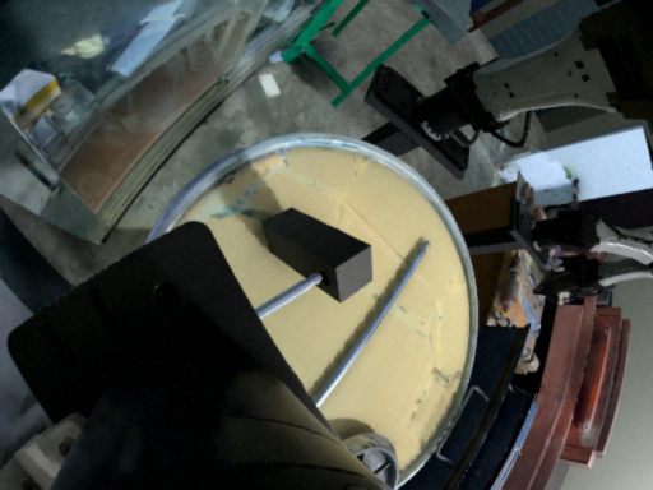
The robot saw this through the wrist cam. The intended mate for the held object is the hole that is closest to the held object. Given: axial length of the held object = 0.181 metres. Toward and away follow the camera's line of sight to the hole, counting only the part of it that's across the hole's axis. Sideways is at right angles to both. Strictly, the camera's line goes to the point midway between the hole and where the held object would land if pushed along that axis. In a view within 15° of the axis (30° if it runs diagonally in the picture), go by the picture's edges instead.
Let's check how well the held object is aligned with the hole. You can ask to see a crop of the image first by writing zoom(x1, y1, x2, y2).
zoom(220, 190, 350, 320)
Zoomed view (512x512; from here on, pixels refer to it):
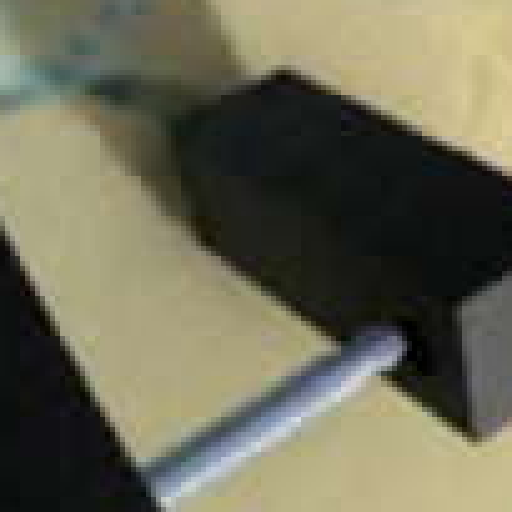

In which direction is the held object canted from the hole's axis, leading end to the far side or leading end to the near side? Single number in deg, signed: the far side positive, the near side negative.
-7

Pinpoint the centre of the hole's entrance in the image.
(412, 344)

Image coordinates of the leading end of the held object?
(395, 337)

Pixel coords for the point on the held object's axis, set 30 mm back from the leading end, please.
(230, 441)

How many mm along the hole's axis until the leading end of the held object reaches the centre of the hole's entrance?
3.1 mm

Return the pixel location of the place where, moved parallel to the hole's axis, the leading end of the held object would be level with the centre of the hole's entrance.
(410, 328)

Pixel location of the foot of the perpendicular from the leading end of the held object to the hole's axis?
(397, 354)
